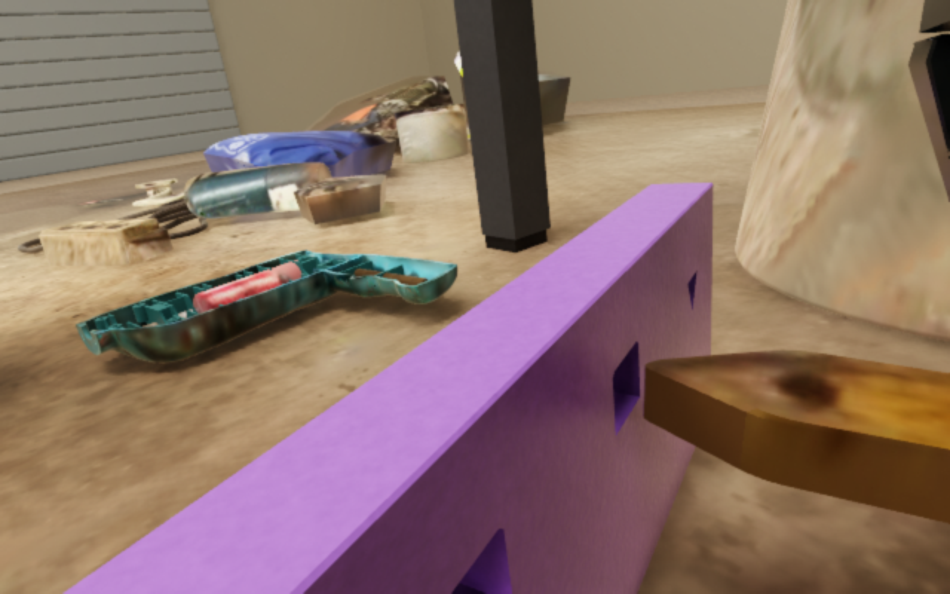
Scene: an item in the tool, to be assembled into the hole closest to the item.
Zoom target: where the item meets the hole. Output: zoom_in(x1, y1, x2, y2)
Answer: zoom_in(430, 60, 950, 580)
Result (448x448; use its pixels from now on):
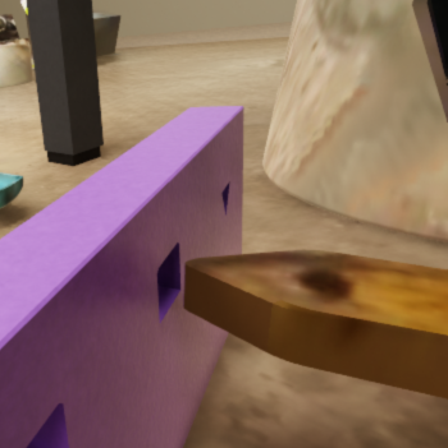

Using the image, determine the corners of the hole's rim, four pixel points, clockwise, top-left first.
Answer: (179, 240), (180, 289), (159, 324), (156, 270)

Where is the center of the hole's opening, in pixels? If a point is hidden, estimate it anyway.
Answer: (169, 280)

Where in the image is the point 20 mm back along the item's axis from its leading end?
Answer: (269, 298)

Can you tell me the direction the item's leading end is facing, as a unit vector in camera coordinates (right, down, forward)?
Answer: [-0.89, -0.11, 0.45]

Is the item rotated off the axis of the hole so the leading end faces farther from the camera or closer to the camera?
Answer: Closer

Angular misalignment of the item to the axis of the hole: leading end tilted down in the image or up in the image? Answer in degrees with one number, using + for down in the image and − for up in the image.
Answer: -1

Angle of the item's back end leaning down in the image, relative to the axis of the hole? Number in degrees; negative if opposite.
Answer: 1

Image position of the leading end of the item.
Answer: (184, 283)

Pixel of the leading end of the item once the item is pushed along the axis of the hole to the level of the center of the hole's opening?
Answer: (166, 280)

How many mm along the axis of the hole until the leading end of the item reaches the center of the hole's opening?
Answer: 4 mm

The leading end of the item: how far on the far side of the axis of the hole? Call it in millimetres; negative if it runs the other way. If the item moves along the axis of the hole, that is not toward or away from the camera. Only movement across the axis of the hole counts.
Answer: -3

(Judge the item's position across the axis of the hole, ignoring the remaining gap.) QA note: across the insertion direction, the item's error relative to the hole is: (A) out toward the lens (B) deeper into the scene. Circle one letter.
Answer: A
